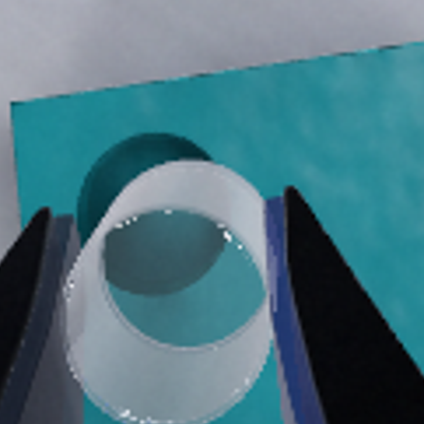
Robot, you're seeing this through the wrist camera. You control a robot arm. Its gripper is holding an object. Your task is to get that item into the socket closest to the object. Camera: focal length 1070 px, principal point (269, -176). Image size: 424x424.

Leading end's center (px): (188, 255)
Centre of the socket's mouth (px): (153, 213)
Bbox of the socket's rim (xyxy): [76, 132, 231, 296]
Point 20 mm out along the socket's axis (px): (138, 235)
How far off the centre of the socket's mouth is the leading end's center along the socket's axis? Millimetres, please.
Unclear when looking along the axis: probably 19 to 36 mm. A look from the side would help.
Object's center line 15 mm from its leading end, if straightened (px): (179, 281)
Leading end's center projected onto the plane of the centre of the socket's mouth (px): (202, 216)
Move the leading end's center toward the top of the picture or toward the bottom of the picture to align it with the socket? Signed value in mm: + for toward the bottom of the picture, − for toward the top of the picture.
-0.5
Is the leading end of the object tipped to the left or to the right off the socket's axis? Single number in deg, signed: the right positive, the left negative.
1.0
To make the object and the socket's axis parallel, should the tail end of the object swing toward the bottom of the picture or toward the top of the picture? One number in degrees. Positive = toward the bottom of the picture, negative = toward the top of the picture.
-2.7
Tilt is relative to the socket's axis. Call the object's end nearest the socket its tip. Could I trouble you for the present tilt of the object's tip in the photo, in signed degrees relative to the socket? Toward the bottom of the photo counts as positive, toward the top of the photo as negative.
-2.7°
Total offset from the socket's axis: 6.8 mm
